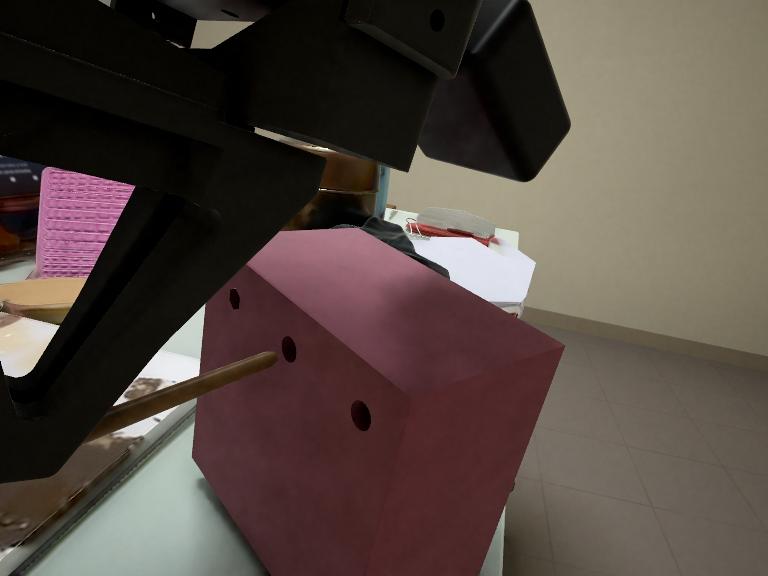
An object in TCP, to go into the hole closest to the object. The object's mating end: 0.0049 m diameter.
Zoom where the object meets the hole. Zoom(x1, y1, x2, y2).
zoom(160, 260, 310, 410)
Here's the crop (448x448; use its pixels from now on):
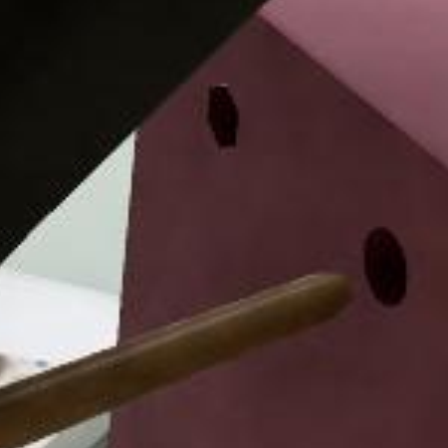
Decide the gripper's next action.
Tilt the object's back end 8° up in the image and 6° towards the camera, pivoting on its leading end. Move the object 1.0 mm up in the image and 1.4 mm away from the camera. Then guide it straight in.
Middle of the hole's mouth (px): (385, 266)
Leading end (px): (343, 288)
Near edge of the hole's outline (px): (406, 262)
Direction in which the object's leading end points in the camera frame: [0.76, -0.27, 0.59]
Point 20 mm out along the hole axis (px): (163, 313)
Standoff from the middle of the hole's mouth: 5.1 mm
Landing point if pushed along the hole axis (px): (396, 277)
